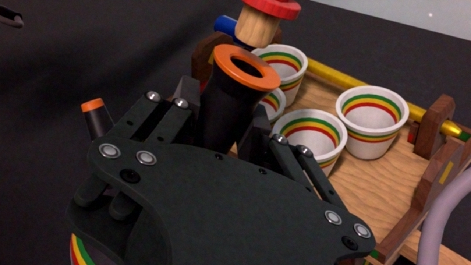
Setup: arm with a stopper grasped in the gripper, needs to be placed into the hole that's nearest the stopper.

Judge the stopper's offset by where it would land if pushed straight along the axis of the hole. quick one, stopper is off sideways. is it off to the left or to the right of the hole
to the left

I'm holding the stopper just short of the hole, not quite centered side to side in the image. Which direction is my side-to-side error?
Leftward.

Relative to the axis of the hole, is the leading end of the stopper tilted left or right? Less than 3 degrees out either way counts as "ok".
right

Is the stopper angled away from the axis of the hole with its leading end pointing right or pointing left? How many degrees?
6 degrees right

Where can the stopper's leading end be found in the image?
(250, 40)

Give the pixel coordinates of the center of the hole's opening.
(248, 65)

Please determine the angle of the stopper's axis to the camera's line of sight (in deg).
74

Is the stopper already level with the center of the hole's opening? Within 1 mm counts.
no

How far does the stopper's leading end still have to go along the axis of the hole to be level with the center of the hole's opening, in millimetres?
8.3 mm

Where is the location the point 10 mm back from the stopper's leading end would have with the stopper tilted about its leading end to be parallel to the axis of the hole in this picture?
(263, 17)

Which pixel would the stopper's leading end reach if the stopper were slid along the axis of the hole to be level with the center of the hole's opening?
(240, 59)
